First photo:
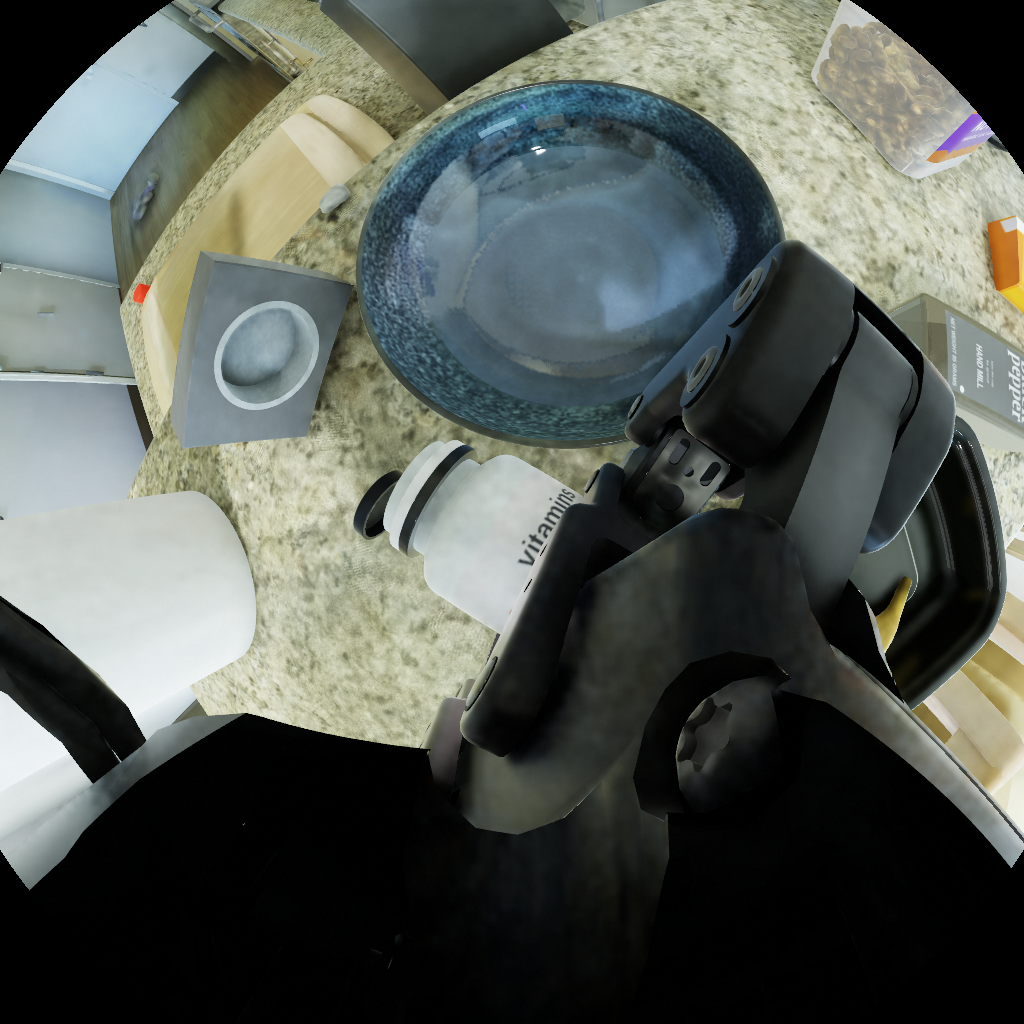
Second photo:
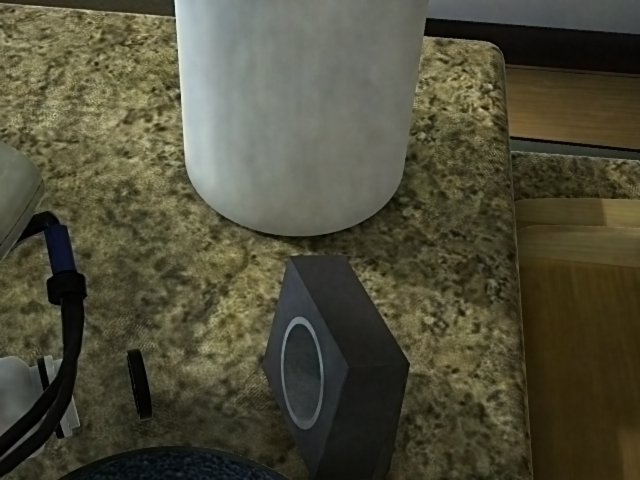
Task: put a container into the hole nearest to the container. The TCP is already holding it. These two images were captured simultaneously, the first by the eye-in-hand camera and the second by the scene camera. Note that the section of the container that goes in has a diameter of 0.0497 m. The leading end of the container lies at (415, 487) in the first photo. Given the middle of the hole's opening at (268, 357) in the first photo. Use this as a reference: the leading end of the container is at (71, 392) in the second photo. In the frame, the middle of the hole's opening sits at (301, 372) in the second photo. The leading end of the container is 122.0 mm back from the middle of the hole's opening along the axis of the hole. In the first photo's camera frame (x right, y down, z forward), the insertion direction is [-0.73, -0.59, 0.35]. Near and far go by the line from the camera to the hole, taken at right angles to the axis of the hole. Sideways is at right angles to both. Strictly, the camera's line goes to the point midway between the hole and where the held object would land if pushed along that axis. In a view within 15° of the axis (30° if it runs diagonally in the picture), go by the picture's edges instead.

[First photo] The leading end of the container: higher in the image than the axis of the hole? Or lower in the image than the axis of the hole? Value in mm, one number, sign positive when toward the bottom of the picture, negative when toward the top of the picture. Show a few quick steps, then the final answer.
Leading end at (415, 487), hole at (268, 357)
Gap along the axis ≈ 122.0 mm
Pushed straight in, it lands at (271, 352)
Its miss has a component of 5.3 px toward the top of the picture
Scale that way ≈ 1.99 px/mm
Offset = 5.3 / 1.99 = 2.7 mm
Answer: -2.7

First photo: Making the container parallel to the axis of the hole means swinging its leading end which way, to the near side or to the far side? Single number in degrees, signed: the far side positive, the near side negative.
+14
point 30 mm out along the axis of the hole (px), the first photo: (291, 380)
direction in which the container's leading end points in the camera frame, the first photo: [-0.85, -0.52, 0.08]
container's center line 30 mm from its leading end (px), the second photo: (9, 409)
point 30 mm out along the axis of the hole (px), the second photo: (248, 376)
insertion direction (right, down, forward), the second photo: [0.92, -0.01, 0.39]
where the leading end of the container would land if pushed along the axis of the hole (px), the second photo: (302, 377)

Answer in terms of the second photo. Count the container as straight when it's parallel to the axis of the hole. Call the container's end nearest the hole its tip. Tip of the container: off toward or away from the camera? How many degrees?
Toward, 12°

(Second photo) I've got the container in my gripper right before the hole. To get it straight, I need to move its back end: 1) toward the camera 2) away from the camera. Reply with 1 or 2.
1
